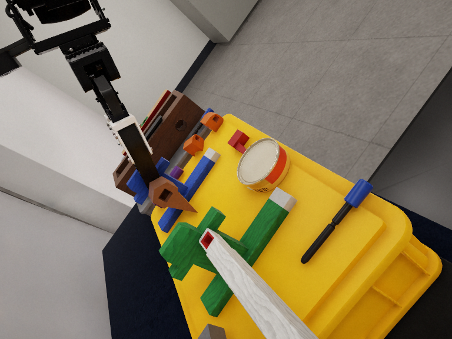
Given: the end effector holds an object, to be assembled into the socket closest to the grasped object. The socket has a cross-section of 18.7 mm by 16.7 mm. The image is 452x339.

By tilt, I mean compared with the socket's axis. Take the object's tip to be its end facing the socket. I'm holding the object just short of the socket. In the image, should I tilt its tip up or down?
Up
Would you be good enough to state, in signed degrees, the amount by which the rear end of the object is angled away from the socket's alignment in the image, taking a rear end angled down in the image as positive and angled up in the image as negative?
-6.5°
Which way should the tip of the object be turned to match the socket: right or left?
Left
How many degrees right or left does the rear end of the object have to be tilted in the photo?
3.8° right.
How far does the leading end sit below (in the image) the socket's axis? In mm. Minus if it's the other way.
-16
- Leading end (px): (207, 236)
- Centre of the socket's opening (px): (165, 195)
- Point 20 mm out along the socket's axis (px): (169, 200)
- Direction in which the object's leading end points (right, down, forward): [-0.37, -0.19, 0.91]
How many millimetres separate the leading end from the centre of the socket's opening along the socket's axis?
Can't tell exactly from this far: about 141 to 191 mm. A closer look would settle it.
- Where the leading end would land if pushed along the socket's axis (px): (166, 185)
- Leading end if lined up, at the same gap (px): (206, 249)
